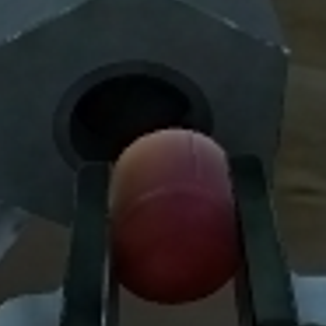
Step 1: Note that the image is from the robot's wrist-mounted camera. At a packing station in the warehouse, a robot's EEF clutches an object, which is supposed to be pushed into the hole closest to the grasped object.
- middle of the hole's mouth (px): (133, 127)
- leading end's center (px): (172, 184)
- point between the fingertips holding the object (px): (172, 190)
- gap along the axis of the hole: 19 mm
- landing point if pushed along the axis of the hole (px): (166, 123)

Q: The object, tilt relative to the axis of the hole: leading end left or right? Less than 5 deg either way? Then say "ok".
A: ok

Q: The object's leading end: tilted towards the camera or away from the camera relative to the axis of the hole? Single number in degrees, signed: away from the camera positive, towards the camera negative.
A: 9

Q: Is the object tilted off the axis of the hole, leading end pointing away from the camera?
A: yes

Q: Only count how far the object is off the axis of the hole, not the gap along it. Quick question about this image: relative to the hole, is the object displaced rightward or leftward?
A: It's displaced rightward.

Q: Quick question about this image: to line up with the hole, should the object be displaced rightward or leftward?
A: It should be displaced leftward.
